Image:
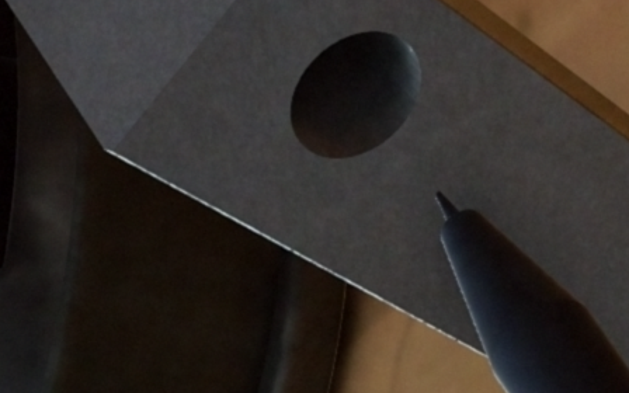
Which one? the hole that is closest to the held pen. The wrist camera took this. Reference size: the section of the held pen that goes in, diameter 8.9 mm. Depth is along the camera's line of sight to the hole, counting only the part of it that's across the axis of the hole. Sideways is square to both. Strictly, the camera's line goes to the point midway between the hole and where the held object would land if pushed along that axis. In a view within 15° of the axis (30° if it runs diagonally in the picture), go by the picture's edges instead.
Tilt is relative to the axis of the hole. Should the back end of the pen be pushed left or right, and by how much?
Right, 5°
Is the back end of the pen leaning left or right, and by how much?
Left, 5°
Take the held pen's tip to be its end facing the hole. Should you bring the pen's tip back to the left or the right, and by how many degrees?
The left, 5°
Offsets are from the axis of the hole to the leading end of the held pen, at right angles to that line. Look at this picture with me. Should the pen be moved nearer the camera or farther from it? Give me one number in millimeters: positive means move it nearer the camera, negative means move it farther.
+5.3 mm
